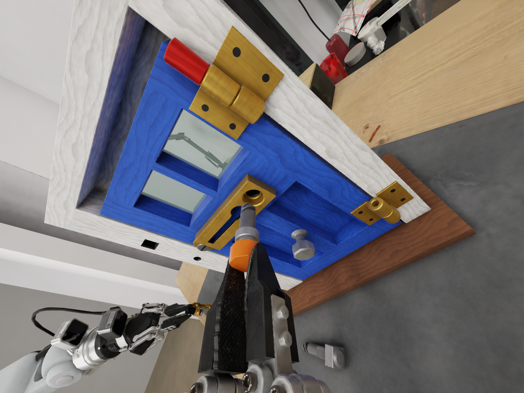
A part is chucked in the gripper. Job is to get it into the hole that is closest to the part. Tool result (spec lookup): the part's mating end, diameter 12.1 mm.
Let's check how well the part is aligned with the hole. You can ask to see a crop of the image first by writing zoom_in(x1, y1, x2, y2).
zoom_in(200, 160, 300, 260)
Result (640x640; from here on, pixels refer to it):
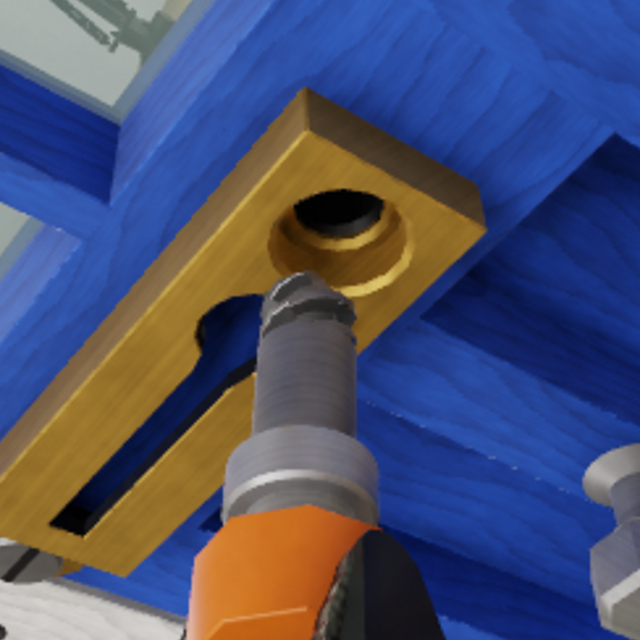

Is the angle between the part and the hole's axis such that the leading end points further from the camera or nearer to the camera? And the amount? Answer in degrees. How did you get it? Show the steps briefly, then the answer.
If it were straight, the part would be seen about 44° from end-on
It's seen about 44° from end-on
Its tail end leans 44 - 44 = 0°
Answer: 0°

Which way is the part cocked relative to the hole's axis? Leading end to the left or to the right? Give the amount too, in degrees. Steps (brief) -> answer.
Leading end at [310, 274]
50 mm back along its center line: [296, 621]
If it were straight, that would be at [324, 616]
The difference has a component of 27.8 px to the left
At about 9.96 px/mm, that's 27.8 / 9.96 = 2.8 mm
Its tail end leans asin(2.8 / 50) = 3° that way, so its leading end points to the right
Answer: Right, 3°

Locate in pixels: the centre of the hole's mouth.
[341, 243]

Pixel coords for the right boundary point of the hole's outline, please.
[408, 239]

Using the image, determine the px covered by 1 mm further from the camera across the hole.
5.5

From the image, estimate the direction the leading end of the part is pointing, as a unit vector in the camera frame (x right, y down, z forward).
[-0.02, -0.68, 0.74]

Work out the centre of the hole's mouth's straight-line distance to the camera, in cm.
17.1 cm

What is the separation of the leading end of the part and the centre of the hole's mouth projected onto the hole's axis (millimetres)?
6.5 mm

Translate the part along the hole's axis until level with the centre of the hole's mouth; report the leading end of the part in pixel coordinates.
[309, 241]
